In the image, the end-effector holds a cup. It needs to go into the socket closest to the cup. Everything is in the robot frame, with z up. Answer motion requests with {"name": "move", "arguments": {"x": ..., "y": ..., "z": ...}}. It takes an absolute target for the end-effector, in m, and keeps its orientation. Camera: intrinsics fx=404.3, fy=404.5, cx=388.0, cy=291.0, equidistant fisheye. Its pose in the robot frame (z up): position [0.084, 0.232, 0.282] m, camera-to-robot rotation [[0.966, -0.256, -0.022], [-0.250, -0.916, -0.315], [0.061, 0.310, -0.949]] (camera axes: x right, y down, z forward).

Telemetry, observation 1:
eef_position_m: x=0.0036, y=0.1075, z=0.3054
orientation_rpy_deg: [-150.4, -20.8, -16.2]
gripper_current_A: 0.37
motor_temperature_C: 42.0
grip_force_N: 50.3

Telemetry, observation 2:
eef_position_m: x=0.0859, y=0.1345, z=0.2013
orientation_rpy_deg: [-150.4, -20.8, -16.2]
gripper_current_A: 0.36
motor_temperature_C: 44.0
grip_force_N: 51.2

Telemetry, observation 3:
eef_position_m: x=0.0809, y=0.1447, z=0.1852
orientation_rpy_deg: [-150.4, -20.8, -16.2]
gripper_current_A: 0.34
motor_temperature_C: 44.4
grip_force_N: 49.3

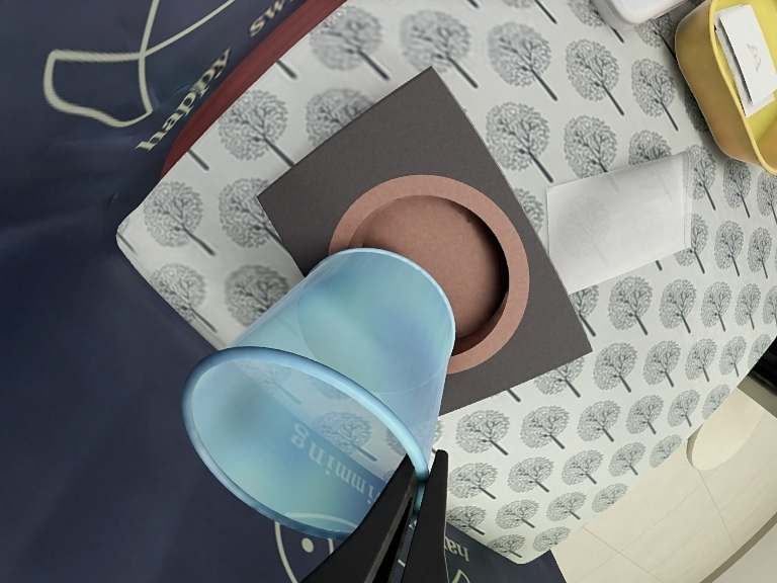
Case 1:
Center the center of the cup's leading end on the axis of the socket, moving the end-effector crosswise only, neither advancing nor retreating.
{"name": "move", "arguments": {"x": 0.1075, "y": 0.1612, "z": 0.1931}}
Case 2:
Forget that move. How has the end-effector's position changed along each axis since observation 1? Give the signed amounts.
x=0.0773, y=0.0372, z=-0.1202
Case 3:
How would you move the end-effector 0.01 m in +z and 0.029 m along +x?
{"name": "move", "arguments": {"x": 0.1099, "y": 0.1447, "z": 0.1952}}
